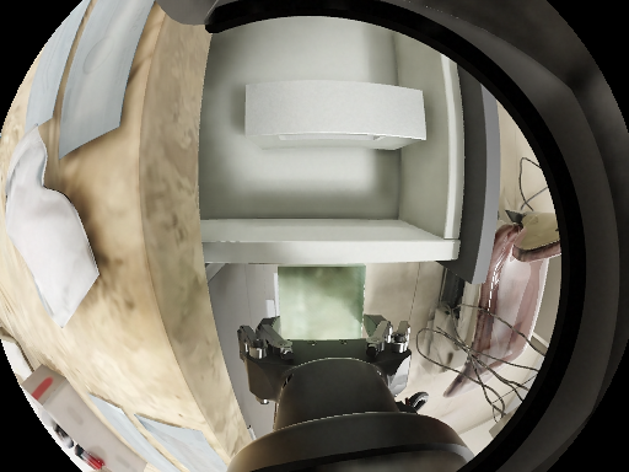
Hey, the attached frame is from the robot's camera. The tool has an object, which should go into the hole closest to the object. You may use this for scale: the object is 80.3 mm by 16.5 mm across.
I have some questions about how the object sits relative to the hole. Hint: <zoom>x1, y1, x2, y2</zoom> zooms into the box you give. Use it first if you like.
<zoom>110, 30, 450, 370</zoom>
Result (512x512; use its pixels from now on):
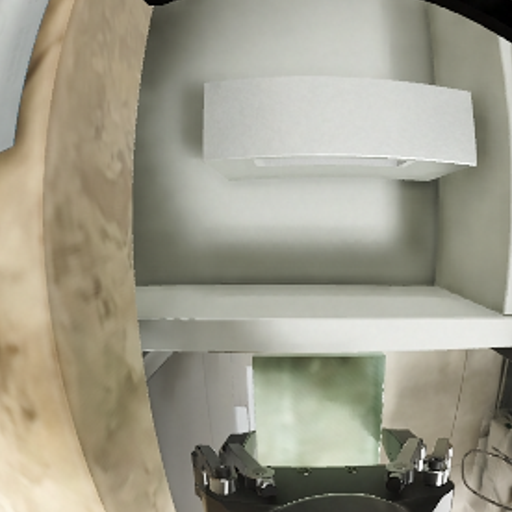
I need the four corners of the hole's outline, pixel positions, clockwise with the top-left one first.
(261, 159), (408, 161), (398, 166), (263, 165)
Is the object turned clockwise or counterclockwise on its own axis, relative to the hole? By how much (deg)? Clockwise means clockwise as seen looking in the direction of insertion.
Counterclockwise, 4°
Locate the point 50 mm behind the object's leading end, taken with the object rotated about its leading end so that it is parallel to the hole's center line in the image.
(319, 422)
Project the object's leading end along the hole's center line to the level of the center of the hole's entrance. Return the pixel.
(315, 161)
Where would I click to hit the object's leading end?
(318, 352)
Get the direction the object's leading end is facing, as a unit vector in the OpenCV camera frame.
[-0.01, -0.99, -0.11]
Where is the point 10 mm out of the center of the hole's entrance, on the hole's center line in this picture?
(334, 178)
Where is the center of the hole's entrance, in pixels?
(334, 161)
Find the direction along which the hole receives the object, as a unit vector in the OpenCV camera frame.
[-0.02, -0.97, -0.23]
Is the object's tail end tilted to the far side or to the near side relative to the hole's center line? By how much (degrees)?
Near side, 7°
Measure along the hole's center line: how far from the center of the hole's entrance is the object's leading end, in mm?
114.0 mm
